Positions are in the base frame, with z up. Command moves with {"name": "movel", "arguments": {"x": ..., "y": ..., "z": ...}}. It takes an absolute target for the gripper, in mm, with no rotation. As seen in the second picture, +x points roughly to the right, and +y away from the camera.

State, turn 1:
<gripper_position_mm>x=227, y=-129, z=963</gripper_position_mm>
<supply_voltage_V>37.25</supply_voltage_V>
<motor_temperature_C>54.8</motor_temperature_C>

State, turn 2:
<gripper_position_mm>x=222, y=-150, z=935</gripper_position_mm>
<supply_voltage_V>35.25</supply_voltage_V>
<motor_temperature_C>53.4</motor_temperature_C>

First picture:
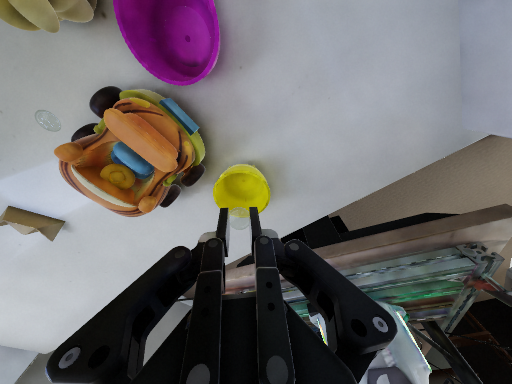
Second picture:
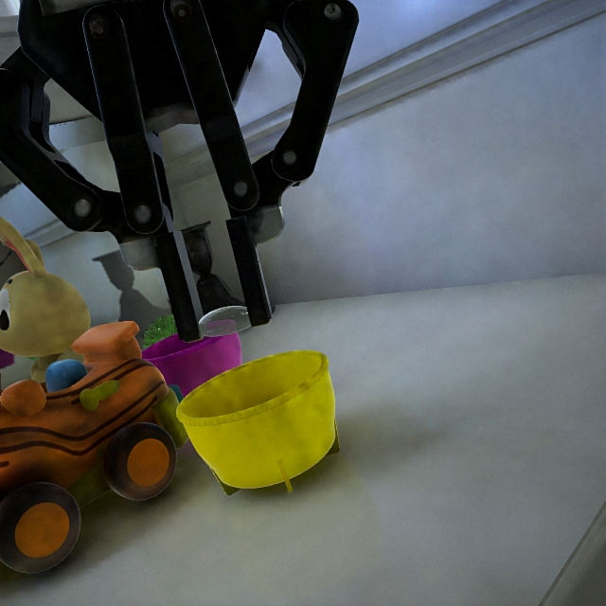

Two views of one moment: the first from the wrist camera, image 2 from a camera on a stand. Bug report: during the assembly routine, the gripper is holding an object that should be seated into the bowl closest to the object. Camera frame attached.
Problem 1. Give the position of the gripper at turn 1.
x=227, y=-129, z=963
